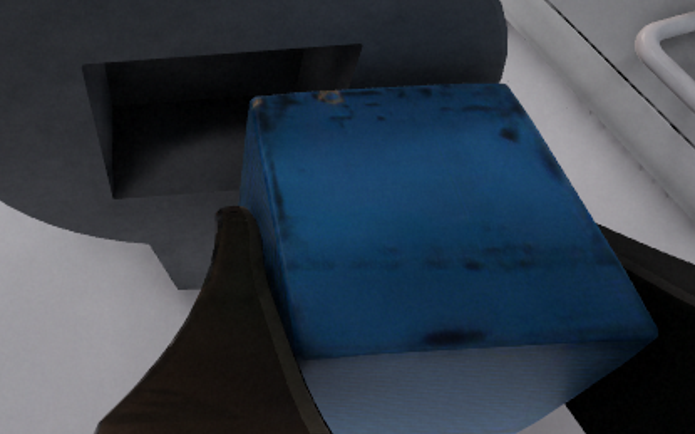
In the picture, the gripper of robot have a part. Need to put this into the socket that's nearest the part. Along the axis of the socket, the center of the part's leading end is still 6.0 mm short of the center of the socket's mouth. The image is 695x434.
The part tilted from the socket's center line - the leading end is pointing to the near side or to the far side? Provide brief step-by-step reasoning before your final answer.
Leading end at [353, 165]
30 mm back along its center line: [394, 292]
If it were straight, that would be at [392, 298]
The difference has a component of 5.3 px to the near side
At about 1.68 px/mm, that's 5.3 / 1.68 = 3.2 mm
Its rear end leans asin(3.2 / 30) = 6° that way, so its leading end points to the far side
Final answer: Far side

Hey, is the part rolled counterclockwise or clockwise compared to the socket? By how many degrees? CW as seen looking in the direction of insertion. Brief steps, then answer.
Across its leading end, its midline runs from [240, 171] to [465, 159]
Matched to the socket, that would run from [240, 172] to [465, 158]
So it's rolled about 1° clockwise
Final answer: 1° clockwise

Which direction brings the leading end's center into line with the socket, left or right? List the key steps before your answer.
Leading end at [353, 165], socket at [218, 133]
Gap along the axis ≈ 6.0 mm
Pushed straight in, it lands at [346, 142]
Its miss has a component of 123.1 px right
Scale that way ≈ 4.54 px/mm
Offset = 123.1 / 4.54 = 27.1 mm
Final answer: Left

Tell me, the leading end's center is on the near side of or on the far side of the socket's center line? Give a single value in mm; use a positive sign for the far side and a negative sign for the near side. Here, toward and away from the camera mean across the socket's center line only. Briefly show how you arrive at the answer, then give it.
Leading end at [353, 165], socket at [218, 133]
Gap along the axis ≈ 6.0 mm
Pushed straight in, it lands at [346, 142]
Its miss has a component of 34.0 px to the far side
Scale that way ≈ 2.41 px/mm
Offset = 34.0 / 2.41 = 14.1 mm
Final answer: 14.1

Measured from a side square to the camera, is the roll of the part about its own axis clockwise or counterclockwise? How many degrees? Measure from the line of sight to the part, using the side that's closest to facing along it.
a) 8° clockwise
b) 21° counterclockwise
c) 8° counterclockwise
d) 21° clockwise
d
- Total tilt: 6°
